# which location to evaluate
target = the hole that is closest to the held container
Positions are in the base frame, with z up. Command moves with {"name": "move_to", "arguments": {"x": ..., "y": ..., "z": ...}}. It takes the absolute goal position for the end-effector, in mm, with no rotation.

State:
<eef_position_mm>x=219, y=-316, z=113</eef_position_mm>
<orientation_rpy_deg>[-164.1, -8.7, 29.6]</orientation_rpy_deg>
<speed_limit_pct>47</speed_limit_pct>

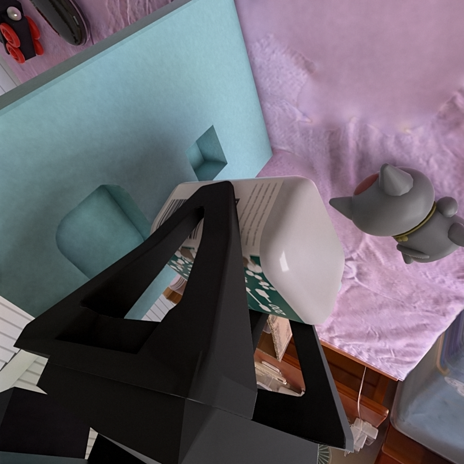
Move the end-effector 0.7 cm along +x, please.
{"name": "move_to", "arguments": {"x": 226, "y": -316, "z": 113}}
